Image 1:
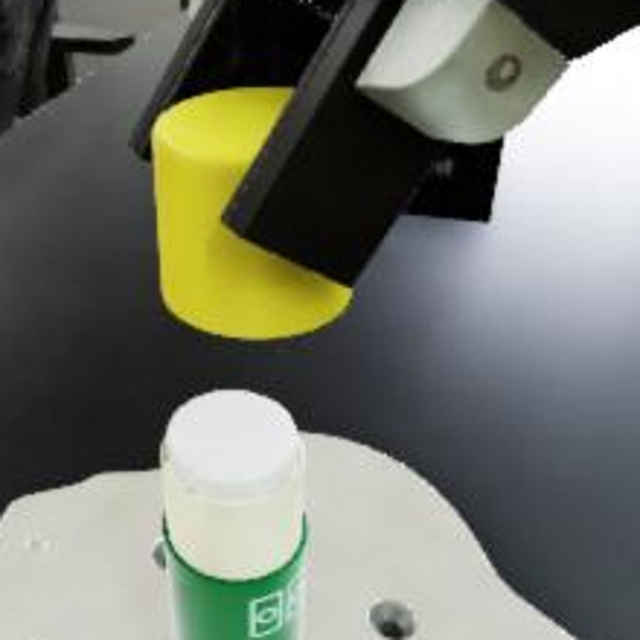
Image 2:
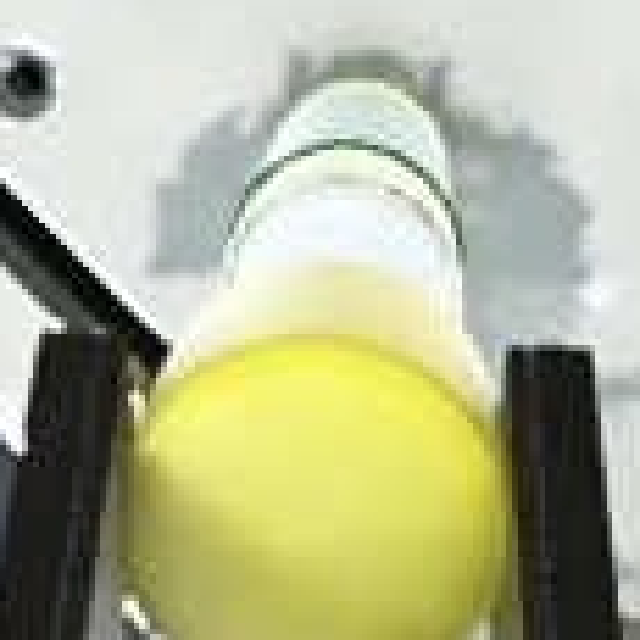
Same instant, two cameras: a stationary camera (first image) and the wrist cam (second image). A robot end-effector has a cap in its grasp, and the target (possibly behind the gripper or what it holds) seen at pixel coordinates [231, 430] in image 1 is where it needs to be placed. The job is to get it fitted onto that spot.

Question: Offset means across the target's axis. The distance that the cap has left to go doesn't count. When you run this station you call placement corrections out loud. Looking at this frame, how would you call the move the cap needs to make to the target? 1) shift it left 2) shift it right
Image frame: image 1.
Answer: 1
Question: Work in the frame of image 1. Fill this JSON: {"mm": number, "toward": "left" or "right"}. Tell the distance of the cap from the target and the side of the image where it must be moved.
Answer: {"mm": 5, "toward": "left"}
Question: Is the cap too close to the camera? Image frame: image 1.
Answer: No.
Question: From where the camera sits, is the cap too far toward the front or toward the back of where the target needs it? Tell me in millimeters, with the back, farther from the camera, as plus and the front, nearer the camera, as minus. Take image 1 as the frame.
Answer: +2 mm
